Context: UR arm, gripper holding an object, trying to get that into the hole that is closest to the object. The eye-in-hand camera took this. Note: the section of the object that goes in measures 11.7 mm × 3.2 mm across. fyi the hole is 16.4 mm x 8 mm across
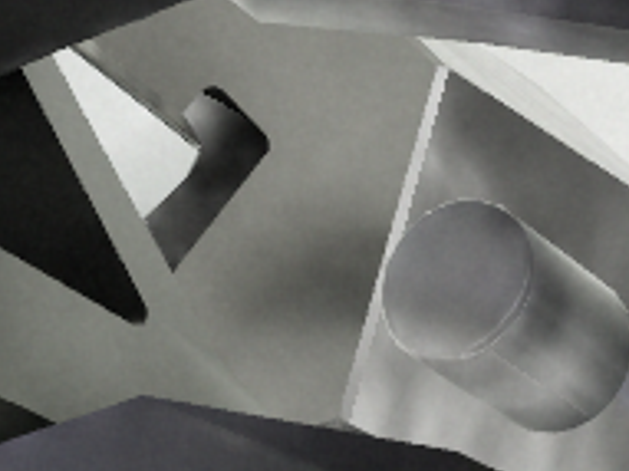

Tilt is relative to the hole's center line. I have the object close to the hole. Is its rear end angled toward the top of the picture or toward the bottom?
Top
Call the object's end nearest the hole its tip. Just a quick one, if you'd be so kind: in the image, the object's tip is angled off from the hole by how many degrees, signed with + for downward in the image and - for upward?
+7°
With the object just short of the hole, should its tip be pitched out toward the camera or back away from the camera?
Back away from the camera
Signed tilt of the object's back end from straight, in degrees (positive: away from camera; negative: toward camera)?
+3°
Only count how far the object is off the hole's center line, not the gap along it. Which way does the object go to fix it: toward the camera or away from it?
Away from the camera, 4.6 mm.
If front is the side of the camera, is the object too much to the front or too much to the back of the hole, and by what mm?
Too much to the front, 4.6 mm.
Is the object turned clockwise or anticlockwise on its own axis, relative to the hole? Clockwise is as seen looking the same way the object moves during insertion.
clockwise
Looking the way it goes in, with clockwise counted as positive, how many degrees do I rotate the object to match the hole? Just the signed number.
-9
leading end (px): x=136, y=200
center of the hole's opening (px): x=161, y=212
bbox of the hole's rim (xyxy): [54, 77, 274, 351]
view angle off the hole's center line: 46°
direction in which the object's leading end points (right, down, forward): [0.61, 0.50, 0.61]
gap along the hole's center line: 6.6 mm
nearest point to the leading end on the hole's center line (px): x=91, y=175
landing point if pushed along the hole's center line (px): x=206, y=238
